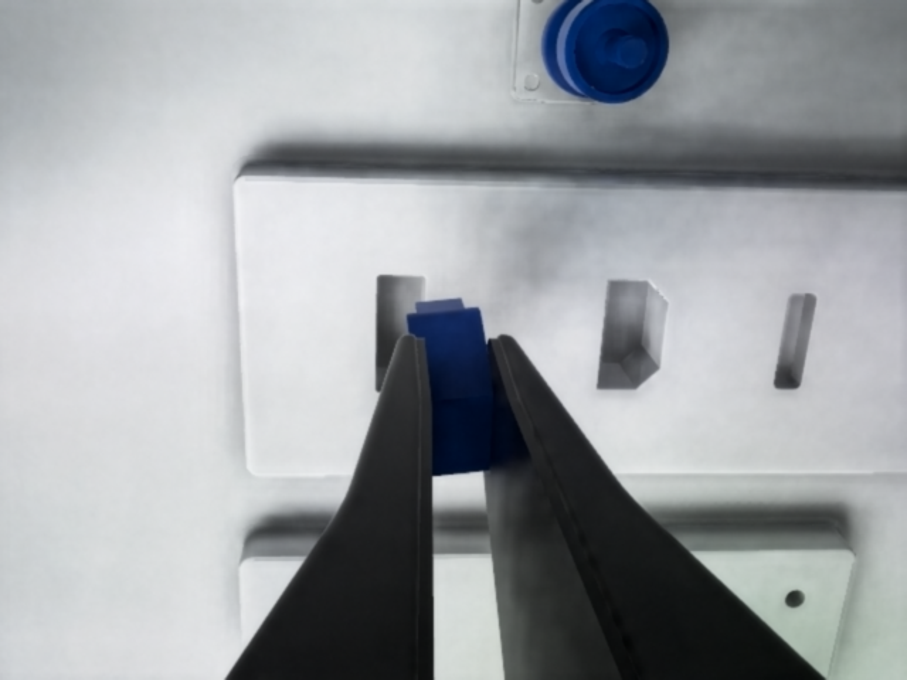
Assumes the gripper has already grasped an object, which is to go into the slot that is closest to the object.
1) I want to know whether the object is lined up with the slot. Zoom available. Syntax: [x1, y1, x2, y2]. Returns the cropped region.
[300, 180, 600, 480]
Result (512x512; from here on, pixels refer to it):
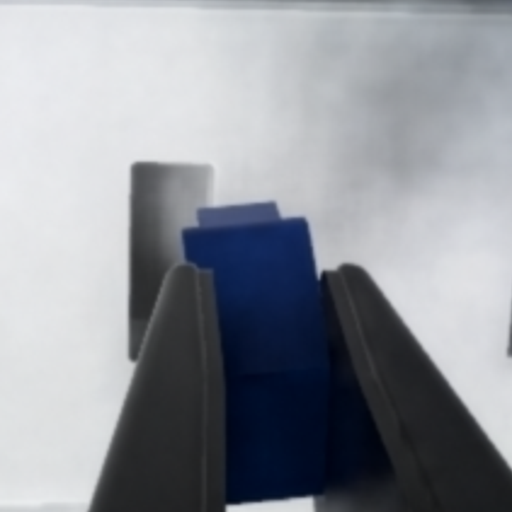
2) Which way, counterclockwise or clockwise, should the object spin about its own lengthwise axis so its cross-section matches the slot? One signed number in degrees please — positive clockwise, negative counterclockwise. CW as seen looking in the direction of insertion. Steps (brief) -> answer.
Across its leading end, its midline runs from [206, 312] to [284, 304]
Matched to the slot, that would run from [206, 307] to [284, 308]
So it's rolled about 7° counterclockwise
=> 7
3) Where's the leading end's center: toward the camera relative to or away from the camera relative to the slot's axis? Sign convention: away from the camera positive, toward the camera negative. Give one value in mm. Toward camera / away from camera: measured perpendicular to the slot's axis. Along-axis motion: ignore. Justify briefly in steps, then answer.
Leading end at [245, 308], slot at [171, 264]
Gap along the axis ≈ 13.8 mm
Pushed straight in, it lands at [234, 252]
Its miss has a component of 4.5 px toward the camera
Scale that way ≈ 10.2 px/mm
Offset = 4.5 / 10.2 = 0.4 mm
=> -0.4
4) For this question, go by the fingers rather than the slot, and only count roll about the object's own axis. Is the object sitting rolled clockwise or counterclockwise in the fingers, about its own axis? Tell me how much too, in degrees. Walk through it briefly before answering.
Across its leading end, its midline runs from [206, 312] to [284, 304]
Square in the fingers, that would run from [206, 307] to [284, 308]
So it's rolled about 7° counterclockwise
=> 7° counterclockwise
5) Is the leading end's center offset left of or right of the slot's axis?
right
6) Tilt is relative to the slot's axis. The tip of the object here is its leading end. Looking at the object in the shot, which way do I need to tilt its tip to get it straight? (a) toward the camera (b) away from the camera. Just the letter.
a
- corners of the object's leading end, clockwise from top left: [196, 208], [275, 201], [291, 402], [216, 410]
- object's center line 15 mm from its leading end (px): [259, 375]
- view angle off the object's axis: 20°
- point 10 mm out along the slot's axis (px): [174, 305]
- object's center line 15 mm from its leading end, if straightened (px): [259, 383]
